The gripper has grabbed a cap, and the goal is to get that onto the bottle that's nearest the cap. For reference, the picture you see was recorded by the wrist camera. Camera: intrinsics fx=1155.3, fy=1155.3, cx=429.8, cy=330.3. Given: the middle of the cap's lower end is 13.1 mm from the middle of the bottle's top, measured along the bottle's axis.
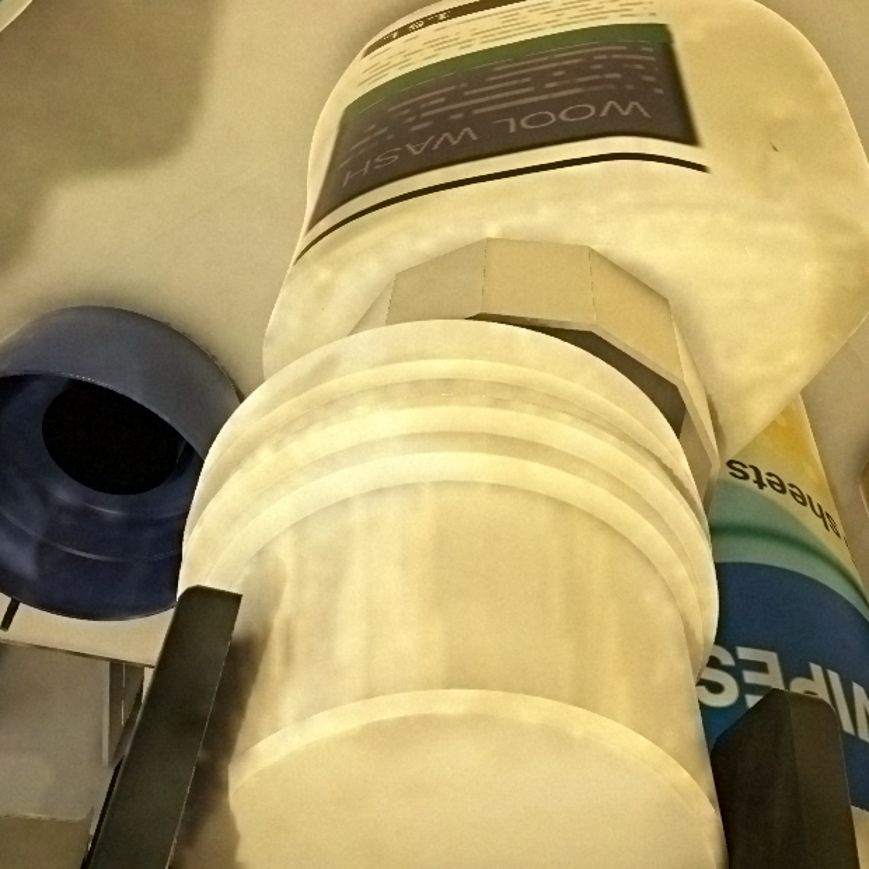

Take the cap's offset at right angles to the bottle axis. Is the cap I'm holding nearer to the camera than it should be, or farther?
It's nearer than it should be.
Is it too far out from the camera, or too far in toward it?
Too far in toward the camera, 2.1 mm.
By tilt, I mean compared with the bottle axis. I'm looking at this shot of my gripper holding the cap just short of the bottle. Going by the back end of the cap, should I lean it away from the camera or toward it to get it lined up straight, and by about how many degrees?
Away from the camera, 2.8°
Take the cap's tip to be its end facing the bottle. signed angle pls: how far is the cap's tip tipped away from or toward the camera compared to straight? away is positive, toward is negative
+2.8°
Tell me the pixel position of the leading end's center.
(444, 523)
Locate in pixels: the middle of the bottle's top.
(515, 485)
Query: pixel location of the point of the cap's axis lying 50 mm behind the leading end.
(448, 799)
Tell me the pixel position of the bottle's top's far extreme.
(502, 629)
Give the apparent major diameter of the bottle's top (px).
399 px
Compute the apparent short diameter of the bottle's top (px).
312 px
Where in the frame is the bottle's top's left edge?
(316, 469)
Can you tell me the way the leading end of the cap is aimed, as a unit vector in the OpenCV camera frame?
[0.00, -0.48, 0.88]
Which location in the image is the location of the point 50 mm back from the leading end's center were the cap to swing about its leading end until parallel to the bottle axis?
(413, 811)
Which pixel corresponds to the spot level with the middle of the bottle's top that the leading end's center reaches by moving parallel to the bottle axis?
(450, 470)
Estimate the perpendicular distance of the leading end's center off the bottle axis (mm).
10.8 mm
